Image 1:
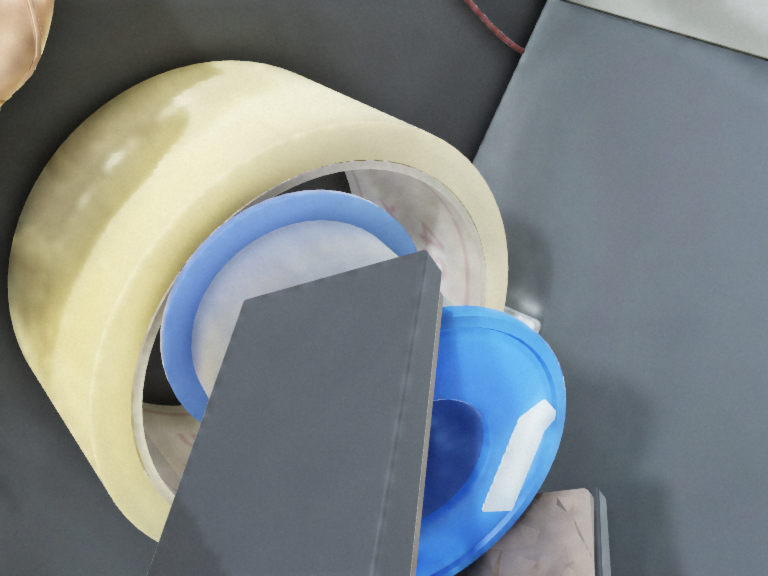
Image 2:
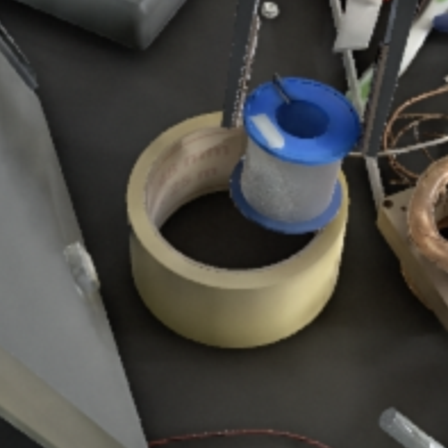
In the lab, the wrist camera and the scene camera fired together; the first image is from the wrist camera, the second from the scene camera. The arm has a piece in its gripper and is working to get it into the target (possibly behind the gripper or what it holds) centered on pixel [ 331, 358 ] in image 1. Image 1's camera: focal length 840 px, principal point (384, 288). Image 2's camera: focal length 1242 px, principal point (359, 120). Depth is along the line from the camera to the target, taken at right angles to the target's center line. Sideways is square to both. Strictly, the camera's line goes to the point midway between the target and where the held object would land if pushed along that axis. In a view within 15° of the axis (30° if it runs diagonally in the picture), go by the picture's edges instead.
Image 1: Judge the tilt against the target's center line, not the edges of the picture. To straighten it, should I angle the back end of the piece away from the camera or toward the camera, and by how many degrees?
Away from the camera, 5 degrees
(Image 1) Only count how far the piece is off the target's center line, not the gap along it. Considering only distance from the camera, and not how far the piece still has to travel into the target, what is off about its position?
It is too close to the camera
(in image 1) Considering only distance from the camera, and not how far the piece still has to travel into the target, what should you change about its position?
Move it farther from the camera
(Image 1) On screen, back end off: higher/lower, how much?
Lower, 6°
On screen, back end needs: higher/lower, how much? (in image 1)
Higher, 6°
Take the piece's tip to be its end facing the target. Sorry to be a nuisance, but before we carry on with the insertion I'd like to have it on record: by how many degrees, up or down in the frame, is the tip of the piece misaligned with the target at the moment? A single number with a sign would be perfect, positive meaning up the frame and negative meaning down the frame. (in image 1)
+6°
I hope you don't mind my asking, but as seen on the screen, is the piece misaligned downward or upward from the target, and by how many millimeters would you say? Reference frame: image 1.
Upward, 1 mm
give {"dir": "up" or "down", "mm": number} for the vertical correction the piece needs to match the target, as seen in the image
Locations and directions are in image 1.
{"dir": "down", "mm": 1}
